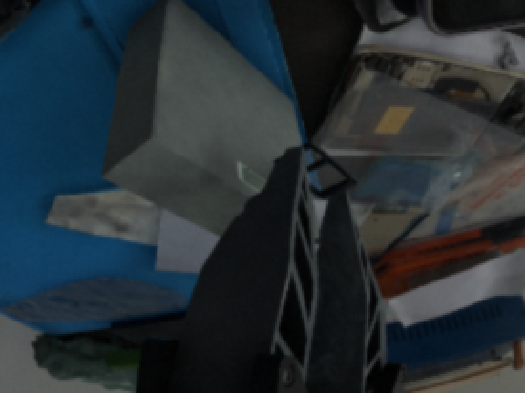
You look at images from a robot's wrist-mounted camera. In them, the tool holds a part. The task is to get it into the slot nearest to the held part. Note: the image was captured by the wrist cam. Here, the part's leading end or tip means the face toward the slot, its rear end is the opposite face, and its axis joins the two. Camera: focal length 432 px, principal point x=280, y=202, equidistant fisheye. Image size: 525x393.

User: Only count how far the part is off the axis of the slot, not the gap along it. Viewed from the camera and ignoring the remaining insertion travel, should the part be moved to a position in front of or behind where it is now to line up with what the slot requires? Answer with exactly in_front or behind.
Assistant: behind
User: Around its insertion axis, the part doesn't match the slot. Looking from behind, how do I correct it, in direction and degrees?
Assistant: Clockwise by 4°
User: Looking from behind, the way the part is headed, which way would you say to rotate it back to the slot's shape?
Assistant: Clockwise.
